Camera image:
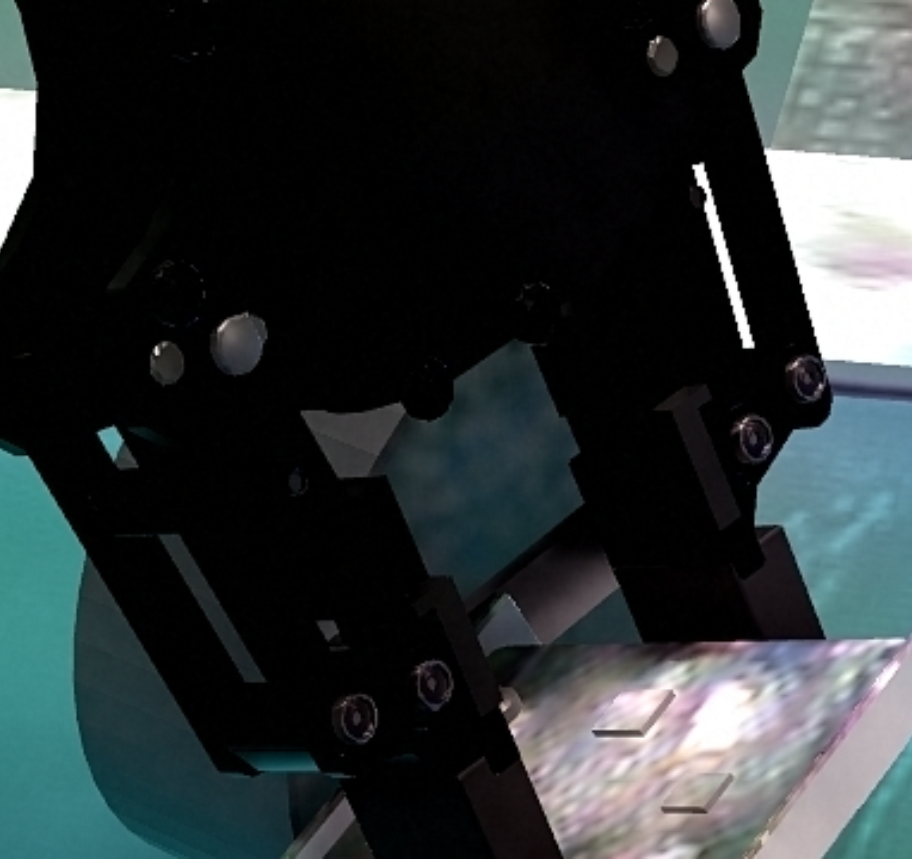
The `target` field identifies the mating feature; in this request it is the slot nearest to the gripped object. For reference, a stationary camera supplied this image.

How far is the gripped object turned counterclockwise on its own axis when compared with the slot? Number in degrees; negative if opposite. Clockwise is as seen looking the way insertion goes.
12.8

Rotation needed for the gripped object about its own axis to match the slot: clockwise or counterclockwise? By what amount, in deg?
Clockwise, 12.8°

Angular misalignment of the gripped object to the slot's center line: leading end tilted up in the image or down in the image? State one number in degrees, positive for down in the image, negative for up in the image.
15.7

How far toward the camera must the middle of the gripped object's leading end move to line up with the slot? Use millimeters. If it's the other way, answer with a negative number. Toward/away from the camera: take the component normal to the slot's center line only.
-15.6

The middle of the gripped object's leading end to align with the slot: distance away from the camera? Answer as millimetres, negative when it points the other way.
15.6

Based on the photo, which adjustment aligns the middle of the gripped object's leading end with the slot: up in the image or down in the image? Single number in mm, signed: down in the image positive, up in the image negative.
-20.2

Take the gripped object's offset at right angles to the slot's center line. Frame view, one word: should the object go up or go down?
up

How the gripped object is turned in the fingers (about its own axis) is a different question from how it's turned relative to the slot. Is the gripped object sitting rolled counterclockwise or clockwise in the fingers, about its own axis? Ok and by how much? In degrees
Counterclockwise, 12.7°

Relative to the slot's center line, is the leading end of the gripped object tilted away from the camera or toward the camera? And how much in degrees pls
Away, 20.1°

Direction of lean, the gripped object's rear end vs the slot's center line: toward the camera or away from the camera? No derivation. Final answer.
Toward

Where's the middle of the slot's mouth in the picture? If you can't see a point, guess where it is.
(519, 612)

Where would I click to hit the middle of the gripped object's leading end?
(405, 773)

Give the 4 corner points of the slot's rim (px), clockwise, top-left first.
(376, 670), (651, 449), (653, 558), (382, 782)

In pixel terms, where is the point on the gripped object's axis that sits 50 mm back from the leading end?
(749, 776)

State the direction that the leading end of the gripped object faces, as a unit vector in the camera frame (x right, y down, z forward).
[-0.67, 0.04, 0.74]

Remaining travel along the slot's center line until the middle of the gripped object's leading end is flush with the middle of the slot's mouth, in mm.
4.0 mm

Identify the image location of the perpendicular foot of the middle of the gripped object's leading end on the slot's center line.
(549, 625)

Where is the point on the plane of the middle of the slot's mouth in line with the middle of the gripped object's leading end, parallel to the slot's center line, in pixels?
(375, 760)
